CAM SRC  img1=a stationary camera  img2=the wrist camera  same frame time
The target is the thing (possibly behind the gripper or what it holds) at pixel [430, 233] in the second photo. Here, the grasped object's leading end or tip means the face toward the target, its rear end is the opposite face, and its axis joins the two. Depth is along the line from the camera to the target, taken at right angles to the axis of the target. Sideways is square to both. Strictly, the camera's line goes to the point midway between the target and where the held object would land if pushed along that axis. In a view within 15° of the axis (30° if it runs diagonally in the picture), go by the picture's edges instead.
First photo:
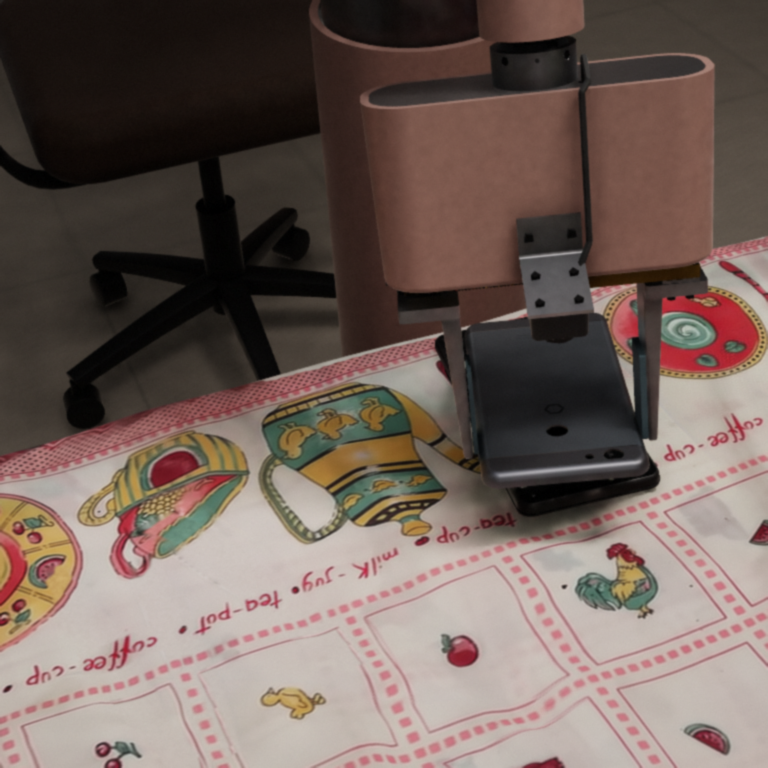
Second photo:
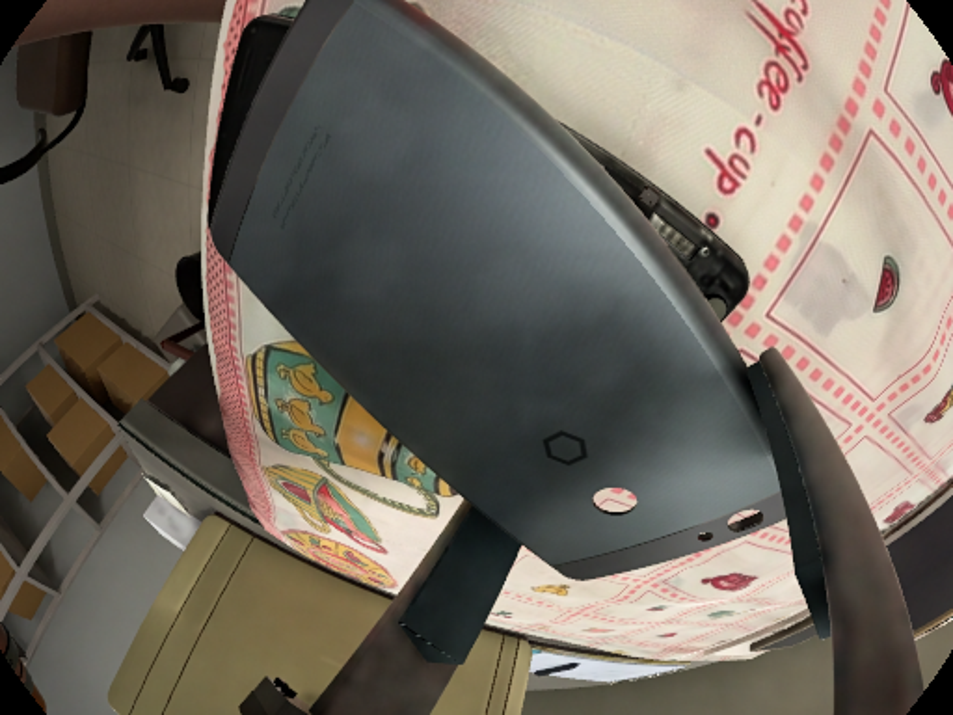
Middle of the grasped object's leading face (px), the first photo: [549, 397]
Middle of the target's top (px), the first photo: [540, 400]
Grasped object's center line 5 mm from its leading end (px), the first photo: [548, 388]
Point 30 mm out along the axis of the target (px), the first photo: [540, 353]
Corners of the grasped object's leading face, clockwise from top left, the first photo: [463, 332], [605, 319], [652, 475], [482, 490]
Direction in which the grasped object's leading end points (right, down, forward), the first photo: [0.10, 0.86, 0.50]
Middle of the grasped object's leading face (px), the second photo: [498, 353]
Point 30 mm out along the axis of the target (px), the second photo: [375, 288]
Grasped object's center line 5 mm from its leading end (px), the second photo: [490, 366]
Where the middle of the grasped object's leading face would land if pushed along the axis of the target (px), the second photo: [513, 300]
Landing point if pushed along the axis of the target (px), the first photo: [548, 432]

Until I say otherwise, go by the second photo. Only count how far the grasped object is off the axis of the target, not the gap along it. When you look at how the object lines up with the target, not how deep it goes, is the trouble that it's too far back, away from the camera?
Yes

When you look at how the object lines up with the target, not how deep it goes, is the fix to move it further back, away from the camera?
No

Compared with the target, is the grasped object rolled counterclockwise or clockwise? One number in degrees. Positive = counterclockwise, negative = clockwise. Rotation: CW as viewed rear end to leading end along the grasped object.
-14

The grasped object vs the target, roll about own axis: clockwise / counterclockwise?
Clockwise

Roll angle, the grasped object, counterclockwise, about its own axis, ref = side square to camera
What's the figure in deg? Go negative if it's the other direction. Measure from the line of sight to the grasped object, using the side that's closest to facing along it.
-19

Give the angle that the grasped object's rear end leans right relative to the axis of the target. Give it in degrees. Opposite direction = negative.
-8

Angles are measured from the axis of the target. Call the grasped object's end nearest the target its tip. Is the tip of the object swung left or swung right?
It's swung right.
